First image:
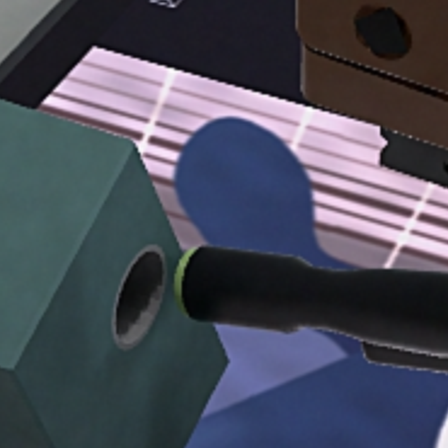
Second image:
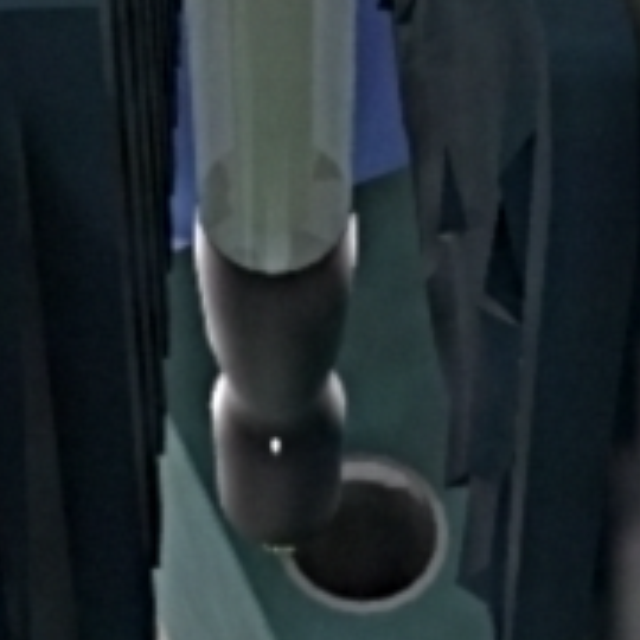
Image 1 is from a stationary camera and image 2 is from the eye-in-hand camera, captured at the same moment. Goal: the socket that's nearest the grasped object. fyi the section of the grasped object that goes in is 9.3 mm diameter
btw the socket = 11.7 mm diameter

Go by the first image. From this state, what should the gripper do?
Swing the grasped object's rear end 9° down in the image and 9° farther from the camera, pivoting on its leading end. Shift the grasped object 3.7 mm down in the image and 5.0 mm closer to the camera. Then push it straight in.
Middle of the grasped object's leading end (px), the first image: (192, 282)
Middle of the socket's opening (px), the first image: (139, 297)
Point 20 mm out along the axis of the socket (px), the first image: (285, 344)
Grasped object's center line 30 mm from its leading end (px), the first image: (406, 309)
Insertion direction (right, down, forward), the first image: [-0.88, -0.27, 0.38]
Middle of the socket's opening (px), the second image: (361, 529)
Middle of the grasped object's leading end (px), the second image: (280, 492)
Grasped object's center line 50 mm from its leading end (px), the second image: (272, 108)
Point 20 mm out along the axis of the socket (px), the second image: (361, 352)
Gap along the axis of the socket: 3.9 mm
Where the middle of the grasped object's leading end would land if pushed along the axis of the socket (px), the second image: (281, 524)
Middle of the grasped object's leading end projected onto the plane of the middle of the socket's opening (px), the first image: (164, 273)
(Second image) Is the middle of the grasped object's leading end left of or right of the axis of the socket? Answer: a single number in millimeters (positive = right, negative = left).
-6.2
